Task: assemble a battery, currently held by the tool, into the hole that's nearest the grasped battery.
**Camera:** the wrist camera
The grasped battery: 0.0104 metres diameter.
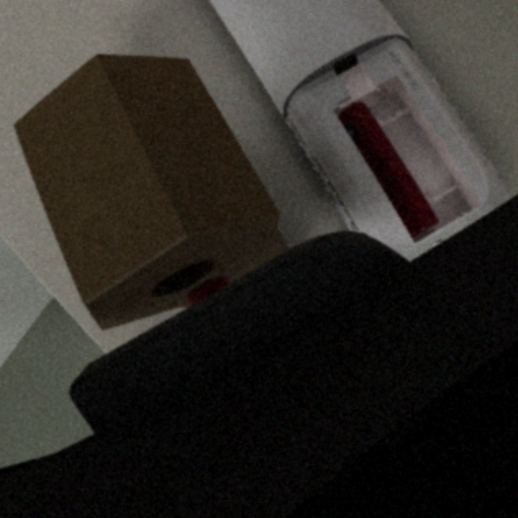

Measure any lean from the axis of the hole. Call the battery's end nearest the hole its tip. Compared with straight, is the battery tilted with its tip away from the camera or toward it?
It's tilted with its tip away from the camera.

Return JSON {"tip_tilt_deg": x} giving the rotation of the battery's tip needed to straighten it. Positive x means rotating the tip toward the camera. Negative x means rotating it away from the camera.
{"tip_tilt_deg": 4}
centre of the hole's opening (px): [184, 278]
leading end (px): [206, 286]
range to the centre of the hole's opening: 11.5 cm
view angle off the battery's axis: 73 deg
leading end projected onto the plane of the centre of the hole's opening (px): [199, 273]
